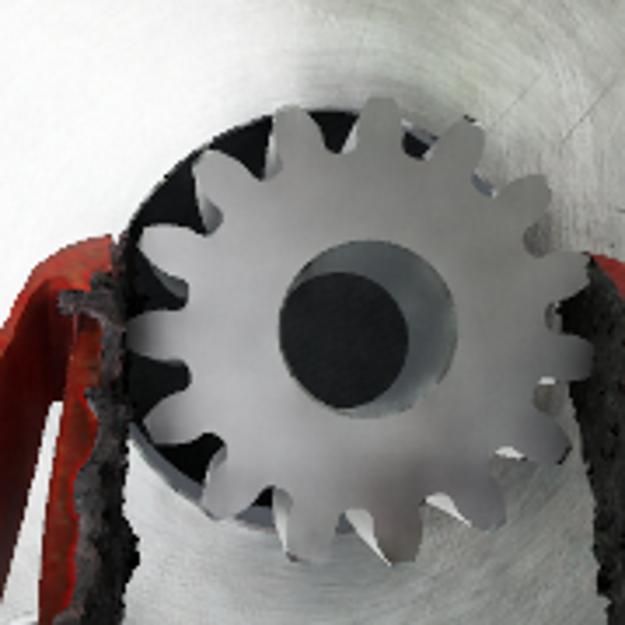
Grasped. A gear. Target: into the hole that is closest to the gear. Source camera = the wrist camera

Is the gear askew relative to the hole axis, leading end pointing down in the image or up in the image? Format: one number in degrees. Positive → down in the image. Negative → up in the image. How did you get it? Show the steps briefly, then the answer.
Leading end at (339, 340)
20 mm back along its center line: (361, 331)
If it were straight, that would be at (383, 387)
The difference has a component of 55.0 px up in the image
At about 10.58 px/mm, that's 55.0 / 10.58 = 5.2 mm
Its tail end leans asin(5.2 / 20) = 15° that way, so its leading end points down in the image
Answer: 15

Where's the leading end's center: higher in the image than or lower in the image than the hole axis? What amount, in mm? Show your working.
Leading end at (339, 340), hole at (325, 330)
Gap along the axis ≈ 7.7 mm
Pushed straight in, it lands at (325, 326)
Its miss has a component of 3.8 px up in the image
Scale that way ≈ 8.42 px/mm
Offset = 3.8 / 8.42 = 0.5 mm
Answer: Higher, 0.5 mm

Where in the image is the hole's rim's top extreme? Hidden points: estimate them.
(326, 109)

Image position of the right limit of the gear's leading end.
(529, 328)

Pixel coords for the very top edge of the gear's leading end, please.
(334, 150)

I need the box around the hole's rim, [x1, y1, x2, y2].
[103, 110, 531, 534]

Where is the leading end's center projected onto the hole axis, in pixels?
(338, 344)
